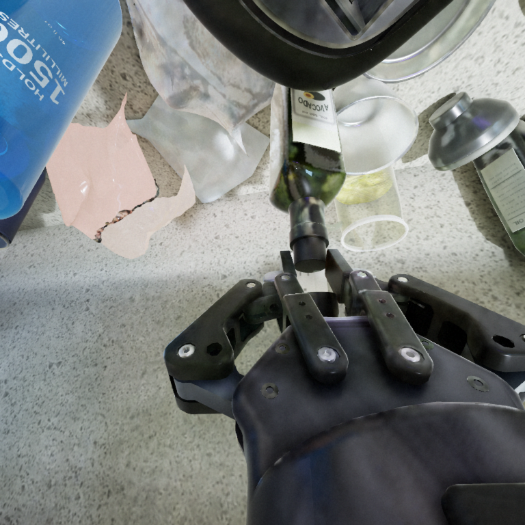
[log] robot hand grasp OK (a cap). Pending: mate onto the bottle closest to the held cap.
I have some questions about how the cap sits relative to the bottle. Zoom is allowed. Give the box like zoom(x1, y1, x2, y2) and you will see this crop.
zoom(250, 220, 350, 320)
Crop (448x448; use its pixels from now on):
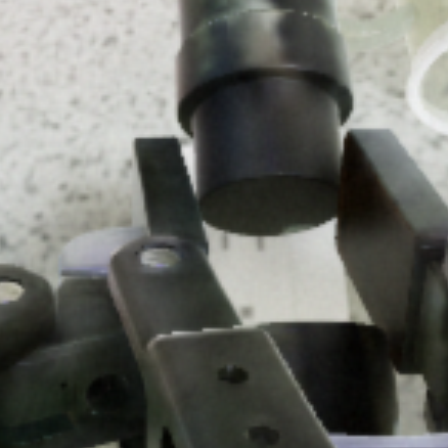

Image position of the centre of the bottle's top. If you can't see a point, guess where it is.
[270, 208]

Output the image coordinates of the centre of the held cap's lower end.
[281, 337]

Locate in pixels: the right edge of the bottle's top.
[348, 203]

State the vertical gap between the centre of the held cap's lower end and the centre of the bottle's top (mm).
26.1 mm

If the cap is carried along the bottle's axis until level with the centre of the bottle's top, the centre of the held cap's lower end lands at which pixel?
[270, 176]

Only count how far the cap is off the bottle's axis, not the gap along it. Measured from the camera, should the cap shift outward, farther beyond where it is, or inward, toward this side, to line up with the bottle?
Outward

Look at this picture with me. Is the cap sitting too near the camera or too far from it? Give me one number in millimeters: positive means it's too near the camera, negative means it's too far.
+12.0 mm

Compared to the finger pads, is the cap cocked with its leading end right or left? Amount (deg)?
Unclear from this view: somewhere between 20.0° left and 13.0° right. A closer look or another angle would help.

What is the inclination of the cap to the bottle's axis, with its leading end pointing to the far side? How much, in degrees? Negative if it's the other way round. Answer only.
-9.1

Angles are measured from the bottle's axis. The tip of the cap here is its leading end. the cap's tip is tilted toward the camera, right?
yes
